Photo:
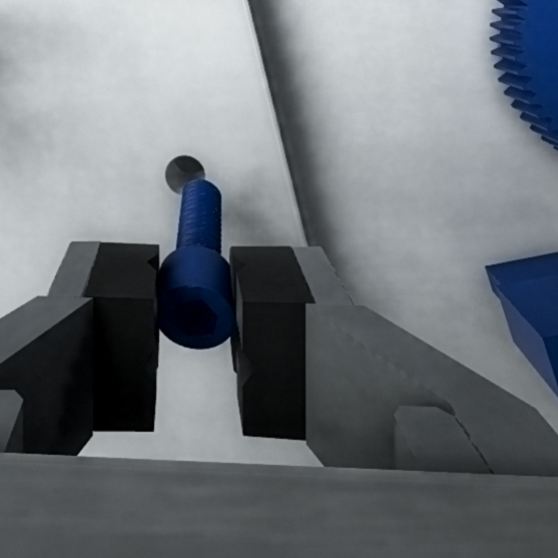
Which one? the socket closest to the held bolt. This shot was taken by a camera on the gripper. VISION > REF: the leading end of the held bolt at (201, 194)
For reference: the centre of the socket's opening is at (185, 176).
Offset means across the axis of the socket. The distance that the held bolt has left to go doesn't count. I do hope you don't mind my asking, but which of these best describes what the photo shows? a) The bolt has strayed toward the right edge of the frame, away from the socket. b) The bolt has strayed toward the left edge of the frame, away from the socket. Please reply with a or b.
a

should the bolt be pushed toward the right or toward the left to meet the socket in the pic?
toward the left

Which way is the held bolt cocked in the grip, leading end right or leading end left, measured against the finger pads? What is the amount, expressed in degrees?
Right, 4.7 degrees

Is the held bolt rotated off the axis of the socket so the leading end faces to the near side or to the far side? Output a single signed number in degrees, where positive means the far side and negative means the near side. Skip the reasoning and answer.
-15.5

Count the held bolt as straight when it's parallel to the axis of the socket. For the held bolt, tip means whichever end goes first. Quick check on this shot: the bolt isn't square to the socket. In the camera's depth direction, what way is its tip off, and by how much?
Toward the camera, 15.5°

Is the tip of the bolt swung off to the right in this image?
No.

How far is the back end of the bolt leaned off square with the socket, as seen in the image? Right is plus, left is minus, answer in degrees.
4.2°

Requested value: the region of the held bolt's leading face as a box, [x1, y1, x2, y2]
[182, 177, 221, 211]

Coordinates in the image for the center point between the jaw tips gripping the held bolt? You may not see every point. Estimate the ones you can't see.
(194, 282)

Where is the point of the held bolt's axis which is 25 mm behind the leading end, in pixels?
(195, 300)

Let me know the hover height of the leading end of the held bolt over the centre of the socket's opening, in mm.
9 mm

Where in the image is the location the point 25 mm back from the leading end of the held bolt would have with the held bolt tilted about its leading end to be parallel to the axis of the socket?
(192, 259)
